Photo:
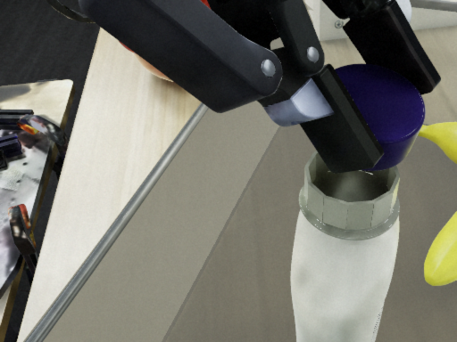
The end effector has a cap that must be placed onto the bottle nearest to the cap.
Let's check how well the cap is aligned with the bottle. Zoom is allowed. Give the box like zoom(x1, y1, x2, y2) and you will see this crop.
zoom(220, 50, 420, 250)
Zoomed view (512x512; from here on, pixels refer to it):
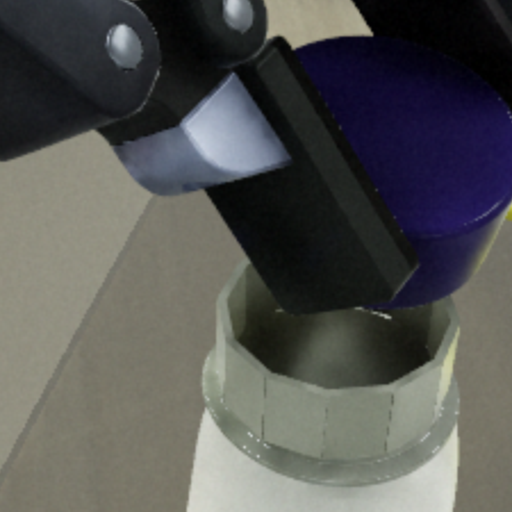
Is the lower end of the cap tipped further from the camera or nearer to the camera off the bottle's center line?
further
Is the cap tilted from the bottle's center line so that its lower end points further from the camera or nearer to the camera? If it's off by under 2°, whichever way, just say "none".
further
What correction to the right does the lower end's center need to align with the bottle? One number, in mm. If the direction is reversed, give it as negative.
-1.4
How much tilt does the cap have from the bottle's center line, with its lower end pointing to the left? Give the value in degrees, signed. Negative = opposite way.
11
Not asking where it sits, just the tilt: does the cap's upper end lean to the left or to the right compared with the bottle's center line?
right
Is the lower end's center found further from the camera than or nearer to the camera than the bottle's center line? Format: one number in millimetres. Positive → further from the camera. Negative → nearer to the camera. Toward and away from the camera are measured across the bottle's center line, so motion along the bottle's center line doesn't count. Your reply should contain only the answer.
15.1
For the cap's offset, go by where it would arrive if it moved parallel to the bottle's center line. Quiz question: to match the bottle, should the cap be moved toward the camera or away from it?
Toward it
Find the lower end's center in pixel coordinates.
[356, 204]
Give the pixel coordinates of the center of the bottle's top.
[337, 309]
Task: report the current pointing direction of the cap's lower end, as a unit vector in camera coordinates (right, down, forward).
[-0.07, 0.57, 0.82]
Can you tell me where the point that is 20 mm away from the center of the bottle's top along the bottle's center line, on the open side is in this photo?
[346, 208]
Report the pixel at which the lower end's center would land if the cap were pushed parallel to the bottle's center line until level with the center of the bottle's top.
[352, 246]
